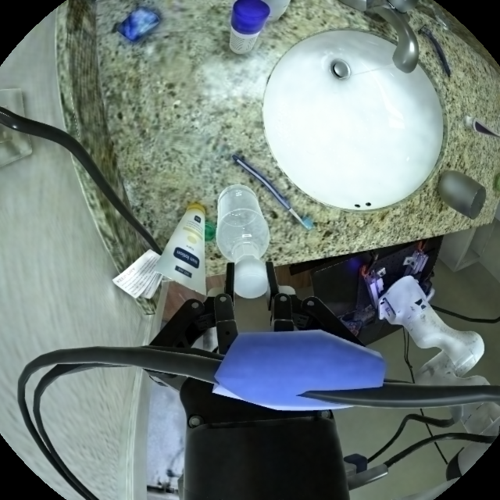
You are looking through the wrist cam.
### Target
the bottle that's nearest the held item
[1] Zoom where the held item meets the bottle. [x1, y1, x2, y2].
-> [200, 210, 300, 310]
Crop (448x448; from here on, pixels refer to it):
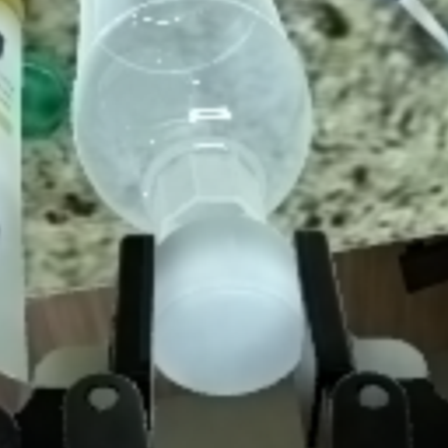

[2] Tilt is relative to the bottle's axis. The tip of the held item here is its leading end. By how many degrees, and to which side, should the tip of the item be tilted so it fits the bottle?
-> 5° to the left

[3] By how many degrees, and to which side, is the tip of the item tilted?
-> 5° to the right

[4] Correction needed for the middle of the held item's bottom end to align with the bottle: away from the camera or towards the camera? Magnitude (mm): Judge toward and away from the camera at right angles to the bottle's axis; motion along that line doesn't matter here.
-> Away, 6.0 mm

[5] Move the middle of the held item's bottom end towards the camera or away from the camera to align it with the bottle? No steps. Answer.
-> Away

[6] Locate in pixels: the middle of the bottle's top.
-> [212, 239]

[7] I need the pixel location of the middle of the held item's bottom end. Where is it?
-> [224, 274]

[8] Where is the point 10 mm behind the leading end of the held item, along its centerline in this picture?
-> [226, 311]

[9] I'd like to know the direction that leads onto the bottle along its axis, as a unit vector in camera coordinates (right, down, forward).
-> [-0.12, -0.57, 0.82]

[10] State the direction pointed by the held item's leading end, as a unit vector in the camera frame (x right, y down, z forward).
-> [-0.04, -0.59, 0.81]

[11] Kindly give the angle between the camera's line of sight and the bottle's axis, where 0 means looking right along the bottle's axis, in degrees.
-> 39 degrees

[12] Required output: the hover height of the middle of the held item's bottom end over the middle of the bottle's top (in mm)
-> 18.4 mm

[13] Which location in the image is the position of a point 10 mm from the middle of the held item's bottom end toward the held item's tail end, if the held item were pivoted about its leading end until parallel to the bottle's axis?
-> [230, 310]

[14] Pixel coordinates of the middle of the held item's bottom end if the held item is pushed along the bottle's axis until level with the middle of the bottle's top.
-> [213, 216]
